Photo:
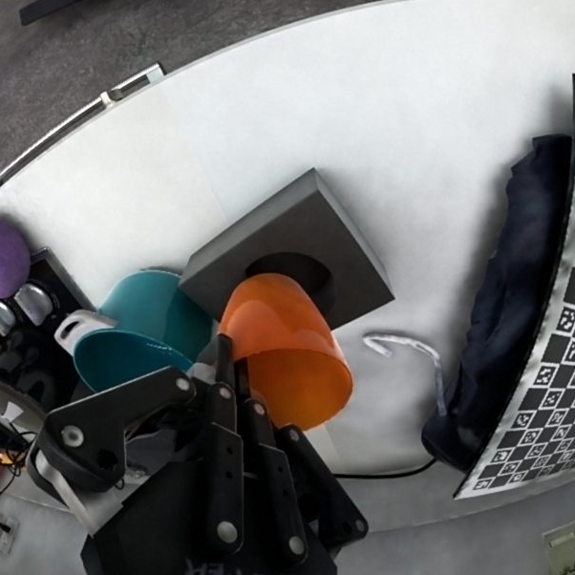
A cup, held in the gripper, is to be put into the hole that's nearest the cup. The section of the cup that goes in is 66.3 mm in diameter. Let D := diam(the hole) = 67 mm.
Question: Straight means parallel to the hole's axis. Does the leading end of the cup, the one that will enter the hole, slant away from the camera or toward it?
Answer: away
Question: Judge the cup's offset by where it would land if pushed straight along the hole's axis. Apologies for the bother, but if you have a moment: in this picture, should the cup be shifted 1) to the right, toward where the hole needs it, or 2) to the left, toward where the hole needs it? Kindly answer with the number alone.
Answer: 1
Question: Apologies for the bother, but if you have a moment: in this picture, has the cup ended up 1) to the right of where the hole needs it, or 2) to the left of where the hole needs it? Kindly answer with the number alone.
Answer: 2
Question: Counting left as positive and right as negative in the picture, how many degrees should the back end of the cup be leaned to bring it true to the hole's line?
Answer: 9°
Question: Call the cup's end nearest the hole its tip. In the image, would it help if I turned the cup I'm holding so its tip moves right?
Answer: Yes
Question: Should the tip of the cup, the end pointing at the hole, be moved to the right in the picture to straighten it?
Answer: Yes
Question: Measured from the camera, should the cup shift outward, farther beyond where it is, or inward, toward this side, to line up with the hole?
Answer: Inward
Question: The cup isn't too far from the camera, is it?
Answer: Yes, it is.
